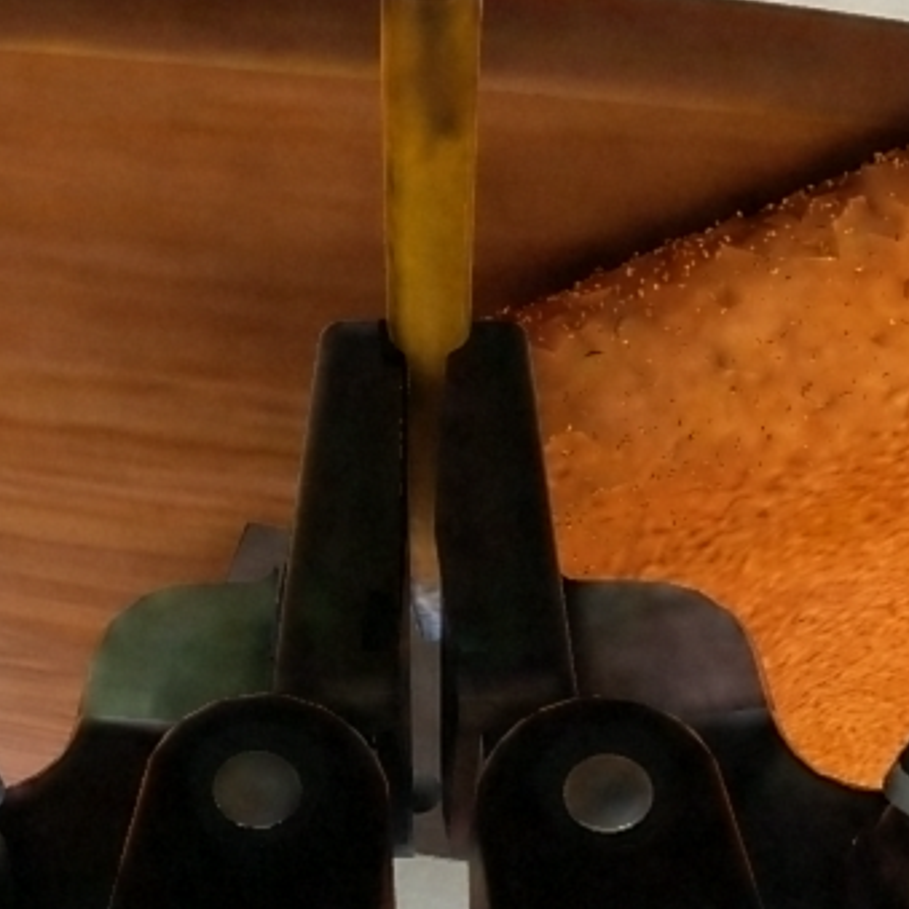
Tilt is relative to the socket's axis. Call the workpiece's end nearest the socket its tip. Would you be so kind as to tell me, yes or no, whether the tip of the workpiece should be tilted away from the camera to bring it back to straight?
No
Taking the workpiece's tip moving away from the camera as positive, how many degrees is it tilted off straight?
4°
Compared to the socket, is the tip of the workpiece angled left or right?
Right.
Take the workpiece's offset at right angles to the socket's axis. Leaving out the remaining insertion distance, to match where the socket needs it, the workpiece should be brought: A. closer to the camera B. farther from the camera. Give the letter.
A
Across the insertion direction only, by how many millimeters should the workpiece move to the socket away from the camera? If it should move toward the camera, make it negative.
-3.5 mm
